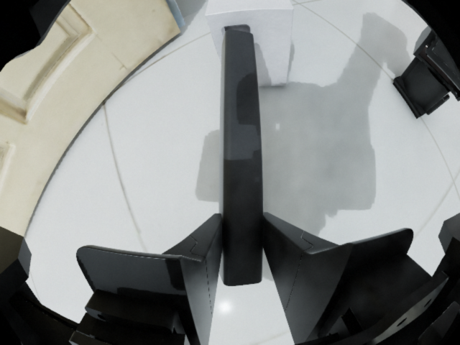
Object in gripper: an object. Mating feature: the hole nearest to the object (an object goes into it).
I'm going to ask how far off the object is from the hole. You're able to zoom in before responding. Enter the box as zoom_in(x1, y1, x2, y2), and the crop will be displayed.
zoom_in(160, 0, 300, 140)
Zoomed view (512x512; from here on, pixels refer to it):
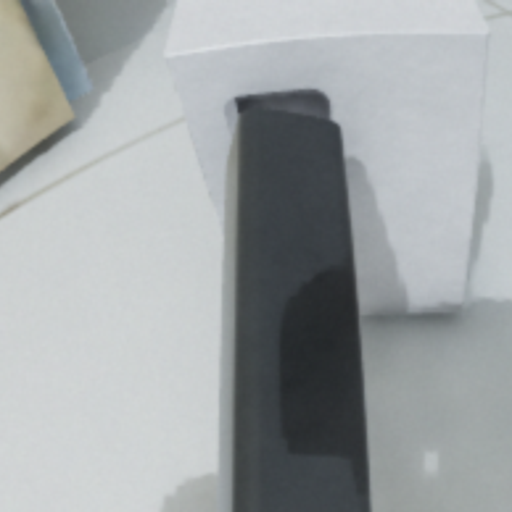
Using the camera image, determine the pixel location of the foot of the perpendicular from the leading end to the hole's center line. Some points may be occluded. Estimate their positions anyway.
(281,167)
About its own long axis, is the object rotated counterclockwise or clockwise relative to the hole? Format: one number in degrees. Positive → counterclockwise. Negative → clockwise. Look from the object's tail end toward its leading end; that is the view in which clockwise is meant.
-21
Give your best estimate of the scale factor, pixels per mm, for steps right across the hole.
4.2
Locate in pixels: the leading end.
(282,146)
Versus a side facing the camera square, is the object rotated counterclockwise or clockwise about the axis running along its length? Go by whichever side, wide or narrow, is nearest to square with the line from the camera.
clockwise
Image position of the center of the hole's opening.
(281,131)
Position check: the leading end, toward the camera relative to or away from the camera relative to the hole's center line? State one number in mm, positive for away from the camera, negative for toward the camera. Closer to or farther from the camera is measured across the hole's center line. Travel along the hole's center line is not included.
-6
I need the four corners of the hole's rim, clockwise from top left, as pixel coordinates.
(220,98), (327,87), (337,164), (239,172)
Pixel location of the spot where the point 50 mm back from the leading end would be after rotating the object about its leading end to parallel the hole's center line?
(282,310)
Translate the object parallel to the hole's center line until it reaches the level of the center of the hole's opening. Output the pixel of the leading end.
(281,111)
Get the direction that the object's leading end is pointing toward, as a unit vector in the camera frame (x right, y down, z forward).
[0.00, -0.99, 0.15]
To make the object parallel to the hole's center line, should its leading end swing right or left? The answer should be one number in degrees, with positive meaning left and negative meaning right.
-1
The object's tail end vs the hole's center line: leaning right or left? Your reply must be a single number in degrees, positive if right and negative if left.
1
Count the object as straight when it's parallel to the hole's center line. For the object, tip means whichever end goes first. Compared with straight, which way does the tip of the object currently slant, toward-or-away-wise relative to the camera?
Toward the camera
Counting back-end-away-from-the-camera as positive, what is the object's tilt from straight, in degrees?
4 degrees
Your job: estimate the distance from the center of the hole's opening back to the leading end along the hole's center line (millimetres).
15 mm
